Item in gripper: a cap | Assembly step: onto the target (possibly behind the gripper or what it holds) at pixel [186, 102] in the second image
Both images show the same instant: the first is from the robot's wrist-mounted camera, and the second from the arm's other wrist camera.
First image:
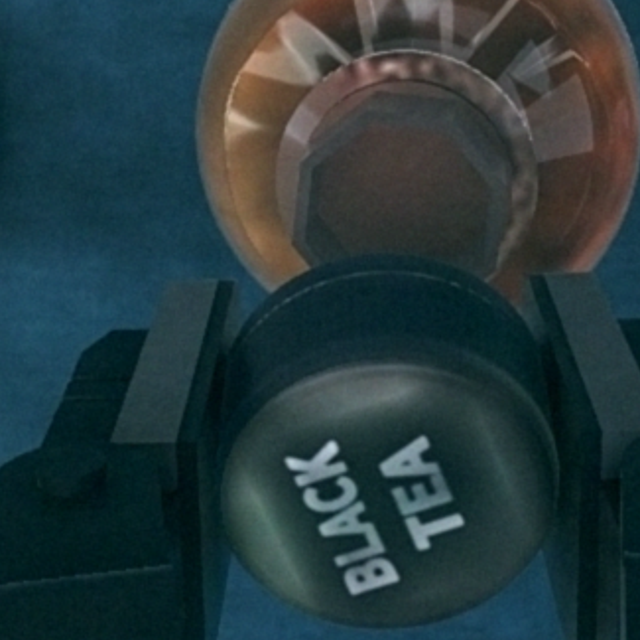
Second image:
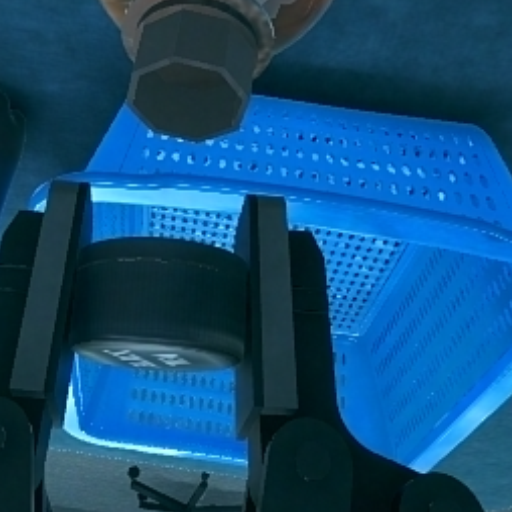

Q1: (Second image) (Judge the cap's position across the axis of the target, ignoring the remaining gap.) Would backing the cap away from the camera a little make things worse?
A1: Yes
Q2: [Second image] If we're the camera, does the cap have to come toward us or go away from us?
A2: toward us
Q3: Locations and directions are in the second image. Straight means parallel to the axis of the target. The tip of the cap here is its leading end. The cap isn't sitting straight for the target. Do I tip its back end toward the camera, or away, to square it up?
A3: Toward
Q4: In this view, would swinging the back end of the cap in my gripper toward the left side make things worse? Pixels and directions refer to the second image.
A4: No
